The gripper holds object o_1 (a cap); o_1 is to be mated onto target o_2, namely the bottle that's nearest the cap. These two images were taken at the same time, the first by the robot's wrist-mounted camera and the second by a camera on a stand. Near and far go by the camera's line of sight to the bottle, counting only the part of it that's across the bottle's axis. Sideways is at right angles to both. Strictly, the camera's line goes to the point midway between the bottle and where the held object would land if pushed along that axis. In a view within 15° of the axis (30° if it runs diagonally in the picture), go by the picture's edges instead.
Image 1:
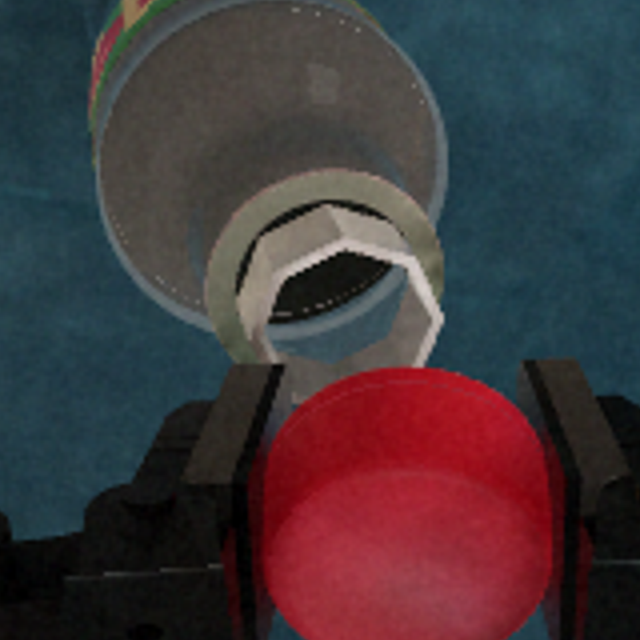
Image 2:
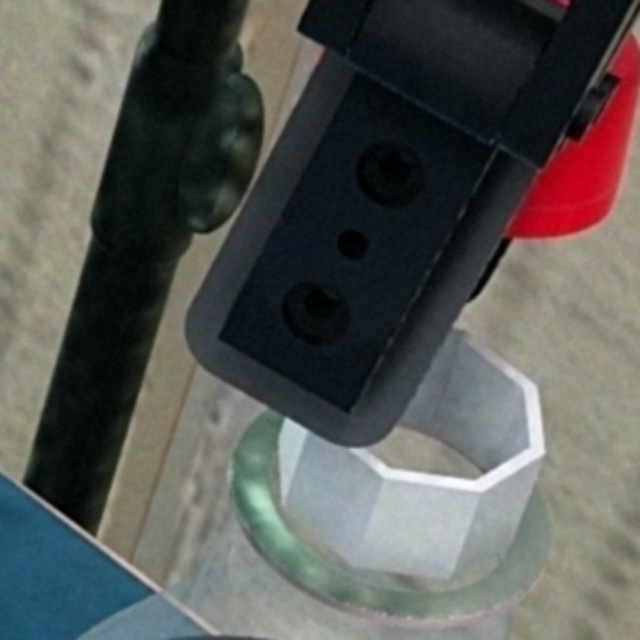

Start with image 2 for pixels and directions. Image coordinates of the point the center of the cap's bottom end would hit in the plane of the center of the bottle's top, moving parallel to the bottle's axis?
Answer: (380, 385)

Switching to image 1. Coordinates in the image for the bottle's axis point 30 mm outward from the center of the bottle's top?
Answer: (404, 450)

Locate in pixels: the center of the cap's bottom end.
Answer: (406, 482)

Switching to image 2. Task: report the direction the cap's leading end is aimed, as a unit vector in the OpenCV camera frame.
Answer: [-0.23, 0.87, 0.45]

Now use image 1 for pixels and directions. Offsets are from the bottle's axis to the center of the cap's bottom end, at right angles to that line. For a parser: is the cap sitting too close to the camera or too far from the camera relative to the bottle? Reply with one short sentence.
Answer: It is too far from the camera.

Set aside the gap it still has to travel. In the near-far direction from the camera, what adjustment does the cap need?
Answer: Move it nearer the camera.

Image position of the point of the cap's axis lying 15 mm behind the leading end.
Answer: (407, 574)

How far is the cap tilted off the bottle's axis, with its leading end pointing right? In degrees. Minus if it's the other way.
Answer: 14

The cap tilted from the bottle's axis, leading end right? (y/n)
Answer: Yes

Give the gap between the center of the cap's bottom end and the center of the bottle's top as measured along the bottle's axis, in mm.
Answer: 29.1 mm

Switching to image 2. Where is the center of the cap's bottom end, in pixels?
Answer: (456, 162)

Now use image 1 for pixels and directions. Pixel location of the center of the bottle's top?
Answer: (347, 329)

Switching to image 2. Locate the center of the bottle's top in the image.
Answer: (426, 402)

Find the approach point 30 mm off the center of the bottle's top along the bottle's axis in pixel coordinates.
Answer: (506, 173)

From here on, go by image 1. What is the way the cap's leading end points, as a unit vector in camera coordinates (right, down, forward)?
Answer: [-0.01, -0.48, 0.88]

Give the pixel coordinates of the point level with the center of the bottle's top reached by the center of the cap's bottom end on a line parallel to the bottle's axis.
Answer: (351, 362)

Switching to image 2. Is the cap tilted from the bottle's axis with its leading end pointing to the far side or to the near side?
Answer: Near side
